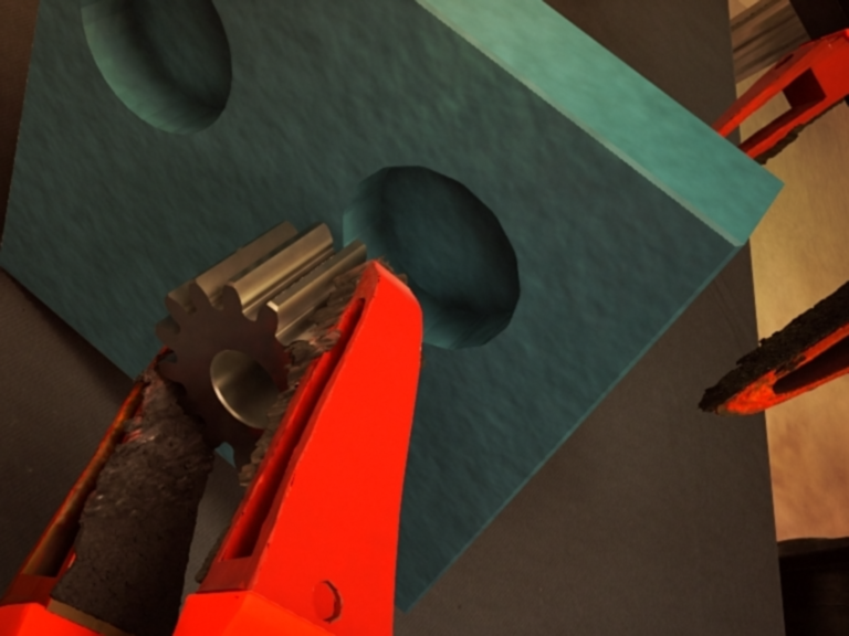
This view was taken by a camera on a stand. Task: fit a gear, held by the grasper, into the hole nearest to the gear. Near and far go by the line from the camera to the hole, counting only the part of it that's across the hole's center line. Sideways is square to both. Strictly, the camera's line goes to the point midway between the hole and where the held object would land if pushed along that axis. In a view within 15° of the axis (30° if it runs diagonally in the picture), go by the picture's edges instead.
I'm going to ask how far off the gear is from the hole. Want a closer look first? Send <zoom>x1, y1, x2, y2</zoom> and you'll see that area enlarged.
<zoom>210, 0, 740, 530</zoom>
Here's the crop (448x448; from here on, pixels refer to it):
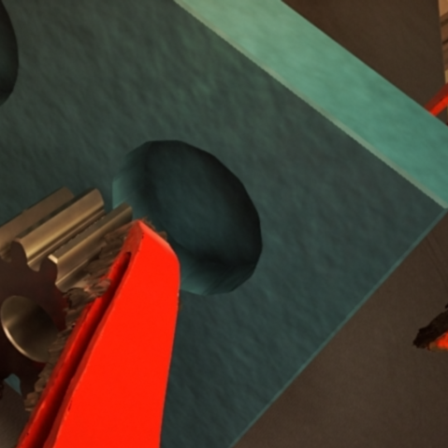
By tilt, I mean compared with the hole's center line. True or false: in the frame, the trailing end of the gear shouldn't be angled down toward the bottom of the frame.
False
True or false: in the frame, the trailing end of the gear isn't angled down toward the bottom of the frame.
True
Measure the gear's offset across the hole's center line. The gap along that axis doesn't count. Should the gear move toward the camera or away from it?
toward
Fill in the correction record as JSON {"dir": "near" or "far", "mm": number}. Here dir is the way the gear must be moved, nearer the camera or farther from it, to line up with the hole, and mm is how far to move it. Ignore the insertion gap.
{"dir": "near", "mm": 1.5}
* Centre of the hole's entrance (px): [183, 220]
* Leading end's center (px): [102, 272]
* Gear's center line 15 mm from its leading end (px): [61, 304]
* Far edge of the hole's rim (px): [138, 259]
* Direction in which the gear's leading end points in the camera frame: [0.52, -0.46, 0.72]
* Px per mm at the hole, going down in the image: 4.0
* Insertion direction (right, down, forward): [0.51, -0.49, 0.71]
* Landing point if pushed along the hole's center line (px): [171, 213]
